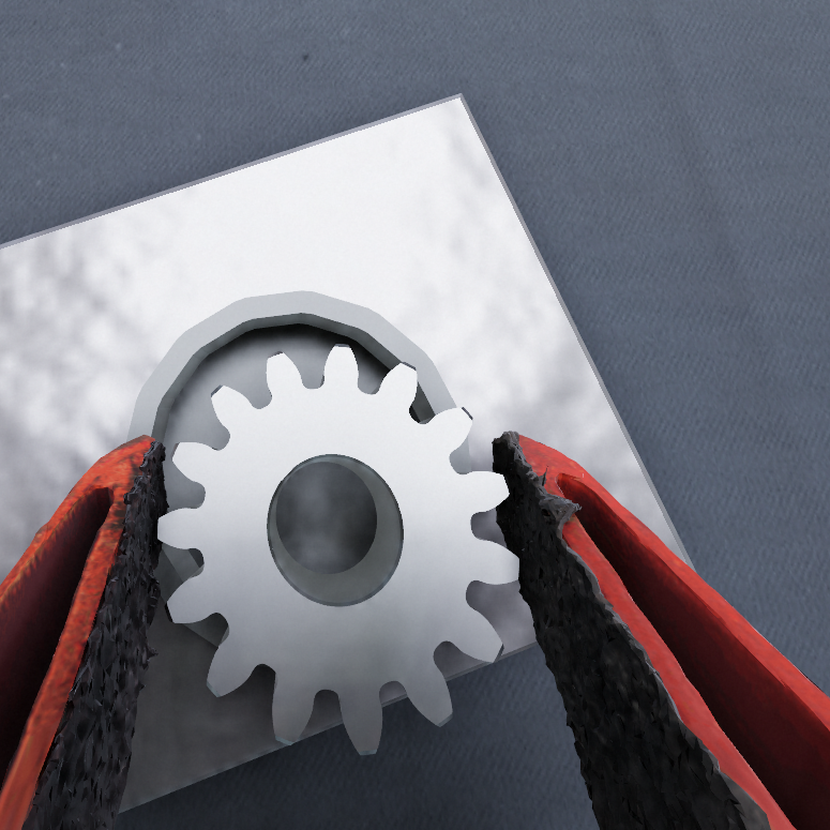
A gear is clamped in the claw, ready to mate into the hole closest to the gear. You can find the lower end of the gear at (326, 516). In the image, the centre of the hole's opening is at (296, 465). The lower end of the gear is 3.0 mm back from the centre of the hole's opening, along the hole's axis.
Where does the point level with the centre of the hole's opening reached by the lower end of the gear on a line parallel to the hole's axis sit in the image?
(324, 513)

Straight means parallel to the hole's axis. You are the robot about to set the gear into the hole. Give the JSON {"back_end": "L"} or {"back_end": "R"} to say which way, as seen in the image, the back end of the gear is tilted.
{"back_end": "L"}

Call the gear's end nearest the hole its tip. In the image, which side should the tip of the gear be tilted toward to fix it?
Left

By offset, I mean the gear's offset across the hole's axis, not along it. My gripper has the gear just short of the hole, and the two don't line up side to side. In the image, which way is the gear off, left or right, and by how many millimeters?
Right, 4.3 mm

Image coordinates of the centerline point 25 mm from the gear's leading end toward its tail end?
(334, 527)

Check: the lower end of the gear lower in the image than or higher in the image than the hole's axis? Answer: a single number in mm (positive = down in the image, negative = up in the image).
6.8

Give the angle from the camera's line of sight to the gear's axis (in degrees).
3 deg

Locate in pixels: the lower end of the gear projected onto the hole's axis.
(296, 467)

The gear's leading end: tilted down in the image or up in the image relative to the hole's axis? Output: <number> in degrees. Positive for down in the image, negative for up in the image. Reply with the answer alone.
5

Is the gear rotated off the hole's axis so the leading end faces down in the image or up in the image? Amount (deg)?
down, 5 deg

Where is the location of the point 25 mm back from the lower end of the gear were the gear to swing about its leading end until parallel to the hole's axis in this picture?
(342, 550)
